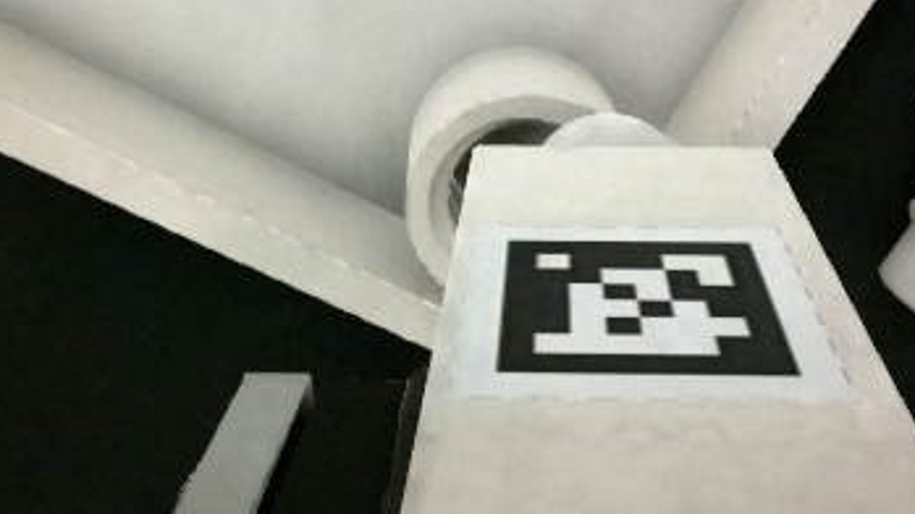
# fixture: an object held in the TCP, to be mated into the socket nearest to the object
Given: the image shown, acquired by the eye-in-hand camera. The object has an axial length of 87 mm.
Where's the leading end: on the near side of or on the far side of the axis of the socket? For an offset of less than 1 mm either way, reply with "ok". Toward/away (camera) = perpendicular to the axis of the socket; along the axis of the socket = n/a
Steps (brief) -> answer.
Leading end at (606, 184), socket at (521, 202)
Gap along the axis ≈ 5.1 mm
Pushed straight in, it lands at (600, 170)
Its miss has a component of 9.9 px to the near side
Scale that way ≈ 6.98 px/mm
Offset = 9.9 / 6.98 = 1.4 mm
=> near side
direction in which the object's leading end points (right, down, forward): [0.02, -0.34, 0.94]
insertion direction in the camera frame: [-0.08, -0.33, 0.94]
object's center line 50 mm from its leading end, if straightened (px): (691, 405)
